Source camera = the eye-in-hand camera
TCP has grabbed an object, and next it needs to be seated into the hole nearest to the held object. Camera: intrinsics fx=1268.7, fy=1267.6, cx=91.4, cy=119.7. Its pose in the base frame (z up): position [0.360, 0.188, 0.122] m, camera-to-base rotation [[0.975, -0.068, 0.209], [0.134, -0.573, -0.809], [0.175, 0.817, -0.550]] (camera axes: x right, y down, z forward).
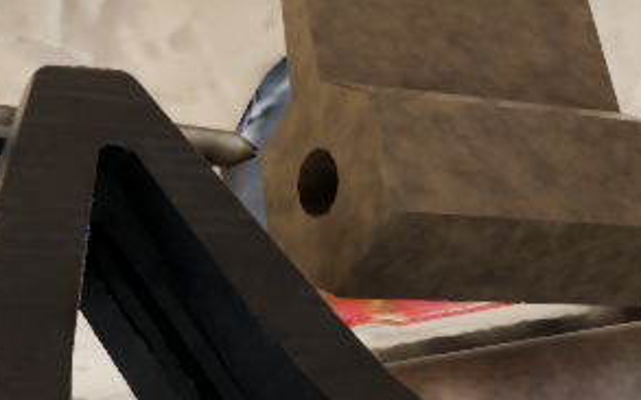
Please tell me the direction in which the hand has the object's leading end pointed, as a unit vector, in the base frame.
[0.96, -0.27, 0.03]
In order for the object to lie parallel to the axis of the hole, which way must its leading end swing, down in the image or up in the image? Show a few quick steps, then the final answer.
Leading end at (254, 152)
20 mm back along its center line: (81, 130)
If it were straight, that would be at (81, 138)
The difference has a component of 7.1 px up in the image
At about 10.13 px/mm, that's 7.1 / 10.13 = 0.7 mm
Its tail end leans asin(0.7 / 20) = 2° that way, so its leading end points down in the image
So: up
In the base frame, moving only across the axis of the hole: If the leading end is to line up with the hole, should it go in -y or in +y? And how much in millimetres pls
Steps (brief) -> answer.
Move down in the image ≈ 2.7 mm, along [-0.15, -0.56, 0.81]
Move away from the camera ≈ -1.5 mm, along [-0.21, -0.79, -0.58]
y: 2.7 × -0.56 + -1.5 × -0.79 = -0.3 mm
So: 0.3 mm -y
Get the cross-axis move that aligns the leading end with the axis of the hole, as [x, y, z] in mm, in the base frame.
[-0.1, -0.3, 3.1]
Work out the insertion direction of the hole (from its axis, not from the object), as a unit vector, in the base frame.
[0.97, -0.25, 0.00]
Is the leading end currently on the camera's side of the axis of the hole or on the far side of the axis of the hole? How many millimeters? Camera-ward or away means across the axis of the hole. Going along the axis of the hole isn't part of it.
1.5 mm to the far side
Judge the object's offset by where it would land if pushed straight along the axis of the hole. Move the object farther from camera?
No
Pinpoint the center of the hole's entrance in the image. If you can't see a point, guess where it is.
(317, 182)
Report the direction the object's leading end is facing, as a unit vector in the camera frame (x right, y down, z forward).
[0.91, 0.12, 0.40]
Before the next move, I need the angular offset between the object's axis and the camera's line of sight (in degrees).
59
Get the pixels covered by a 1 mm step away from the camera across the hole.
5.4
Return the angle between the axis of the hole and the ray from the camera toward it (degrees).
56
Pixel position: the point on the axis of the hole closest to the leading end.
(260, 178)
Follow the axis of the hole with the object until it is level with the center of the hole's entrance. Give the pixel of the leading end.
(311, 156)
